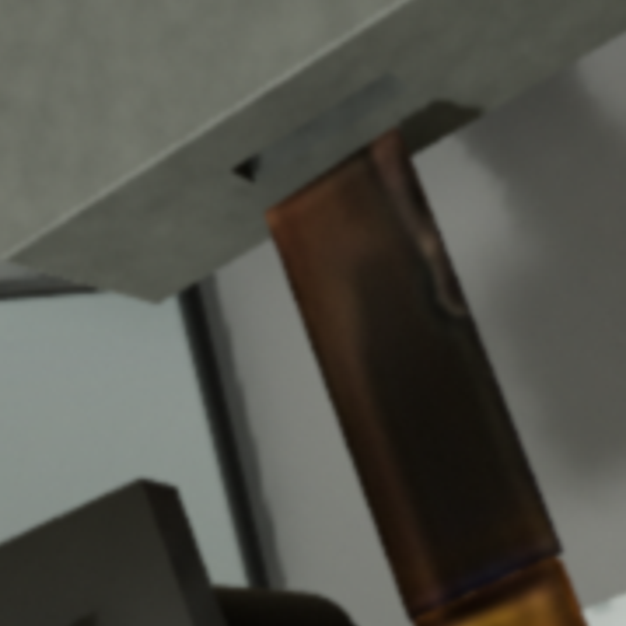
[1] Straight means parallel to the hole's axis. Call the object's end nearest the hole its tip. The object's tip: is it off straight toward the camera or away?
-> Away, by 7°.

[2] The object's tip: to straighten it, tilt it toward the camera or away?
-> Toward, by 7°.

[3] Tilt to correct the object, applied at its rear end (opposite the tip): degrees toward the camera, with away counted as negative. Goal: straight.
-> -7°

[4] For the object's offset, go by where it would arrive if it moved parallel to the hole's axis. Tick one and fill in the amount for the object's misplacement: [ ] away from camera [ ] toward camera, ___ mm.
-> Toward camera, 2.3 mm

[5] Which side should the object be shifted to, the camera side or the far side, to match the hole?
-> The far side, 2.3 mm.

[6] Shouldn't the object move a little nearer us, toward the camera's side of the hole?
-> No
